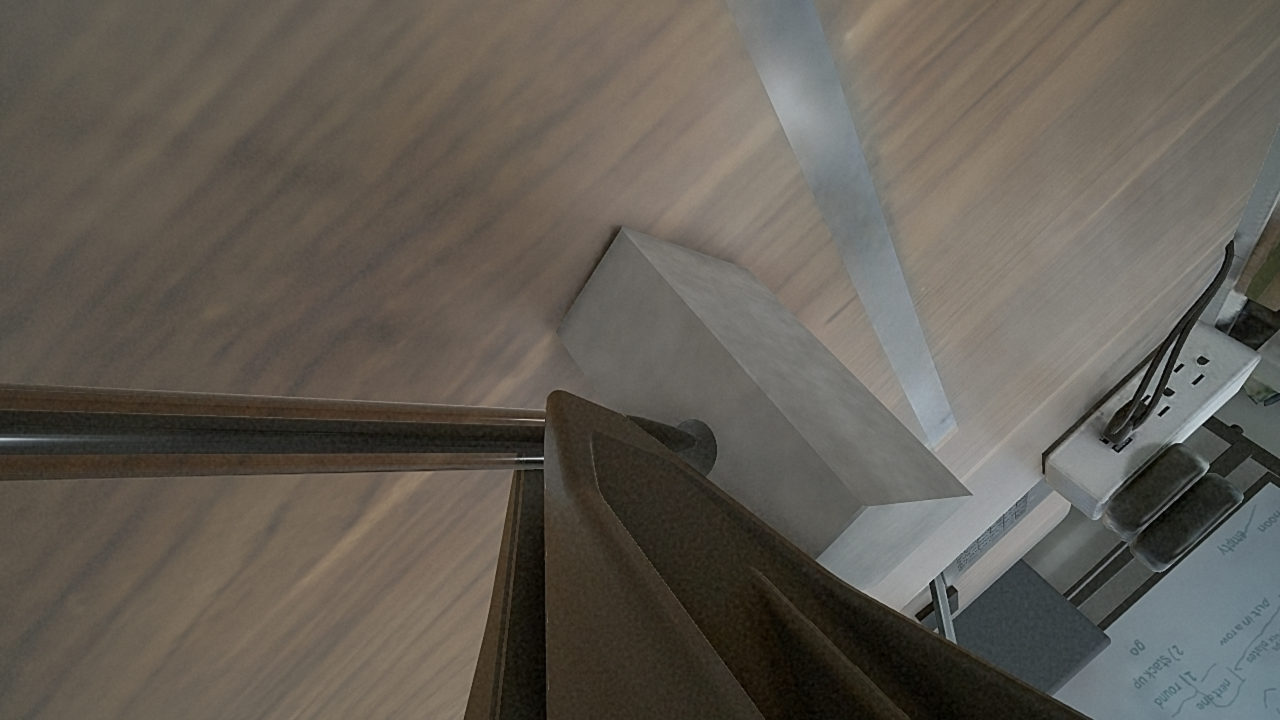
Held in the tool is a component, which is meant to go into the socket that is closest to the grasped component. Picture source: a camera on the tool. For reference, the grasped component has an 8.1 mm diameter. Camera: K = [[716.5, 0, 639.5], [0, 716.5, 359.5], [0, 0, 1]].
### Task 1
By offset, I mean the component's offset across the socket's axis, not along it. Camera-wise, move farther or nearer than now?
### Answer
Farther
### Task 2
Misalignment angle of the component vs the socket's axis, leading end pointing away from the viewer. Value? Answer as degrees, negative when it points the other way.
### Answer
-1
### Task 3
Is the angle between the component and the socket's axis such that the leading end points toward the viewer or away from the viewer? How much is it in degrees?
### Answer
toward, 1 degree
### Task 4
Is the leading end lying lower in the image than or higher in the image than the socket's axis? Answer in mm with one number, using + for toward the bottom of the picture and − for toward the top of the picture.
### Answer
-1.5
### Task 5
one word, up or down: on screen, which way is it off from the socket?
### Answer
up
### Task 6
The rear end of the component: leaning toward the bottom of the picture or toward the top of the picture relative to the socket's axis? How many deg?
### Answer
down, 1 degree
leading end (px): (700, 441)
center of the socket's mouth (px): (692, 449)
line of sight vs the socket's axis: 39 degrees
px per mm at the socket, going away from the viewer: 4.5
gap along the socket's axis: 0.8 mm
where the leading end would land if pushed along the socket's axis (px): (703, 441)
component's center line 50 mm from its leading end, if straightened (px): (445, 433)
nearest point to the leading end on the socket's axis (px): (689, 449)
